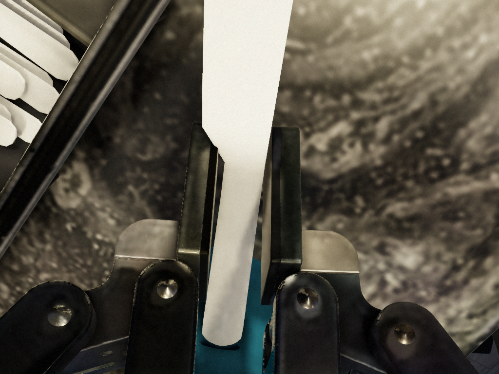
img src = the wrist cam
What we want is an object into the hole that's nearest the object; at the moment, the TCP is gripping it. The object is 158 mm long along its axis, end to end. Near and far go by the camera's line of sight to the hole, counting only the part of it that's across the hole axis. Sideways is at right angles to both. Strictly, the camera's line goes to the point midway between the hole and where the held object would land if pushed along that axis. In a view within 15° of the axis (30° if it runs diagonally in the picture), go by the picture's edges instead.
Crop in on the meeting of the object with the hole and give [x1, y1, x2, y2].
[160, 254, 280, 374]
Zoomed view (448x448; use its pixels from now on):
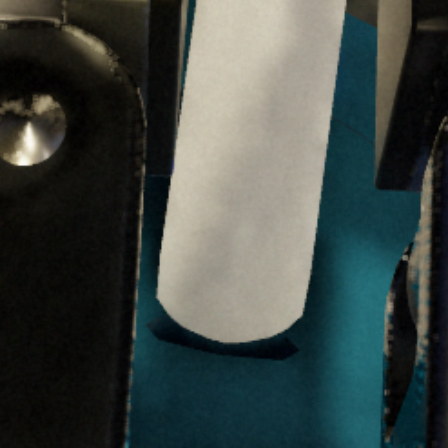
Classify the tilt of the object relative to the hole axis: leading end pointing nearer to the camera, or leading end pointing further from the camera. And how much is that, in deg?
10° nearer
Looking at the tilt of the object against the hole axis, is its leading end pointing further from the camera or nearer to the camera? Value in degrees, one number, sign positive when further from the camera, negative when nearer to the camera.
-10
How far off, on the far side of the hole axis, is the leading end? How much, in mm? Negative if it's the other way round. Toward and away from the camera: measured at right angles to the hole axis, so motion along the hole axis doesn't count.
0
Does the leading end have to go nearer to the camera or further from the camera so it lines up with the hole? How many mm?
0 mm
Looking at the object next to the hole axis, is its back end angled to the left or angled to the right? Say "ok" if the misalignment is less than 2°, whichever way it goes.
Left
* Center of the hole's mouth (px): [222, 340]
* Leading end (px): [227, 335]
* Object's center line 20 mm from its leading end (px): [239, 205]
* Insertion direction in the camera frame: [-0.20, 0.51, 0.84]
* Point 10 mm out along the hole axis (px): [240, 307]
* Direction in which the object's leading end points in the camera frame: [-0.08, 0.72, 0.69]
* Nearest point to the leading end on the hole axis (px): [223, 337]
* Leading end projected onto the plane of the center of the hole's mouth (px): [225, 338]
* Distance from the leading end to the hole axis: 0 mm
